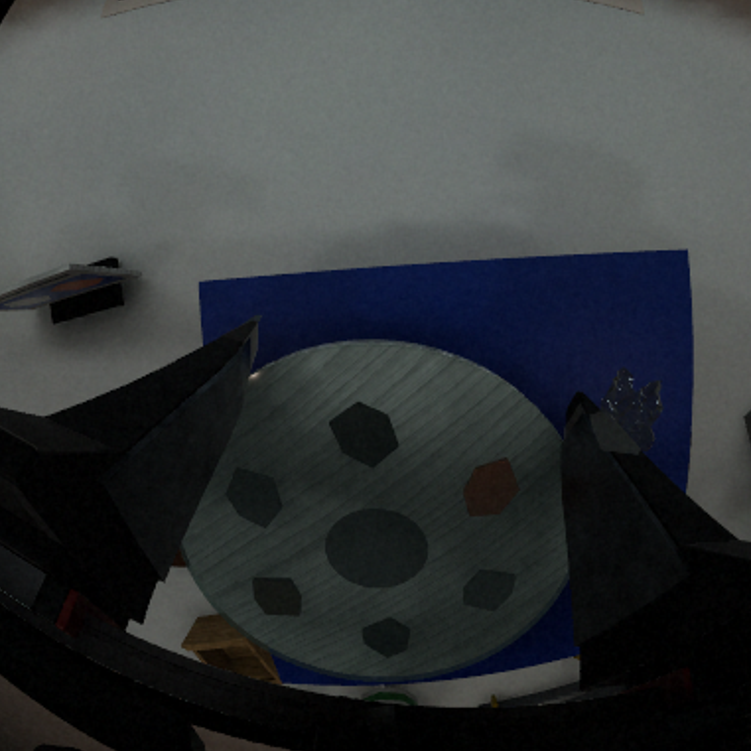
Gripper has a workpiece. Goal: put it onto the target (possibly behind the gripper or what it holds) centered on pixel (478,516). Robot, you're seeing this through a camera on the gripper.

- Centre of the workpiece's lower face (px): [377, 539]
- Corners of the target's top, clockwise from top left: [196, 280], [689, 248], [661, 628], [280, 683]
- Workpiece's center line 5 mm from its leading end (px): [376, 548]
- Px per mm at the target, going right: 3.0
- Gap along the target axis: 12.4 mm
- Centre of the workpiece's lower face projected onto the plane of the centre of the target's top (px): [378, 520]
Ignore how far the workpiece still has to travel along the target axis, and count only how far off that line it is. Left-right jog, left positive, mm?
-32.6 mm
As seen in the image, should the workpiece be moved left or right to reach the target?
Right
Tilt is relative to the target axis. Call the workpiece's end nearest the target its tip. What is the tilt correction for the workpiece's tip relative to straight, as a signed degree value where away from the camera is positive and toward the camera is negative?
+3°
